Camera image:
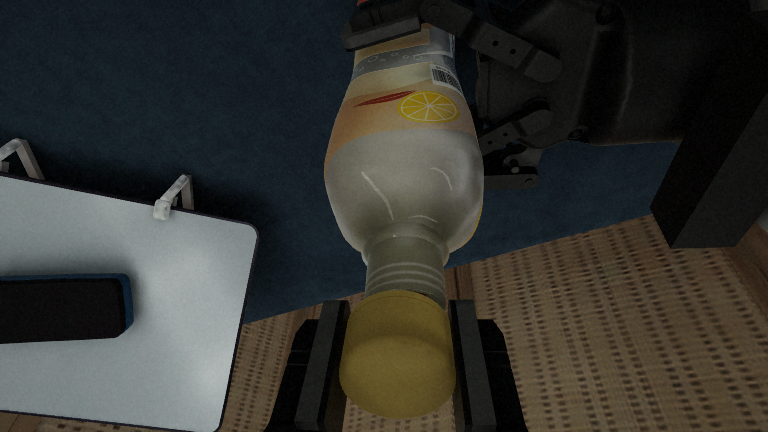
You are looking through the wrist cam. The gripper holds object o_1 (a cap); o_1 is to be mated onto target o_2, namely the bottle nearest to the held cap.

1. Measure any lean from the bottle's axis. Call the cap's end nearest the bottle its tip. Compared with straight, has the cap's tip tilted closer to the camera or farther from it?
Farther from the camera.

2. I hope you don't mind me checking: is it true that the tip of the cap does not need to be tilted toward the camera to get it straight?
No

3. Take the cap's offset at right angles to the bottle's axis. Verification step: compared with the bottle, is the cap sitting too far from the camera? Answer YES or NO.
NO

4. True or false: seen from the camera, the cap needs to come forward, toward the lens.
False

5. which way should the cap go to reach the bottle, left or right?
right

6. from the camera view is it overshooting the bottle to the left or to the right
to the left

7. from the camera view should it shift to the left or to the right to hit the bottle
to the right
